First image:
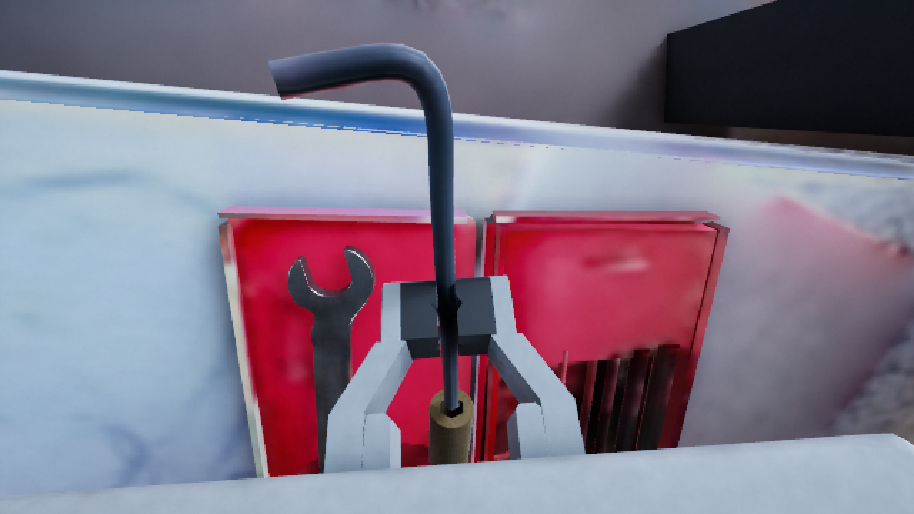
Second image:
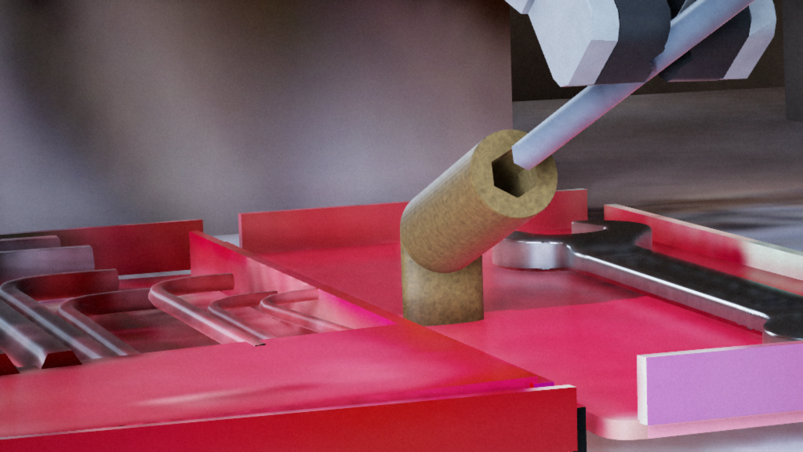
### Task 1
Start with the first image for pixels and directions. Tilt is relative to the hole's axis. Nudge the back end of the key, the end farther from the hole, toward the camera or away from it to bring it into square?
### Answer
Away from it
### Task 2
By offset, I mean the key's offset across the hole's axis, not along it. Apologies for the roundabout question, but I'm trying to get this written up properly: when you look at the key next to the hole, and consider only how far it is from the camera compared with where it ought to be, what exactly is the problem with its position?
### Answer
It's too close to the camera
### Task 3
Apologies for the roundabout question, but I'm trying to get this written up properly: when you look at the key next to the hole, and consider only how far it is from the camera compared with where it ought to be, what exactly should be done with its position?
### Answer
Move it farther from the camera
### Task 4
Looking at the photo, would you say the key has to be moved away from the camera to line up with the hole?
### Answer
Yes
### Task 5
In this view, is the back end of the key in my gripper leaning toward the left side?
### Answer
Yes
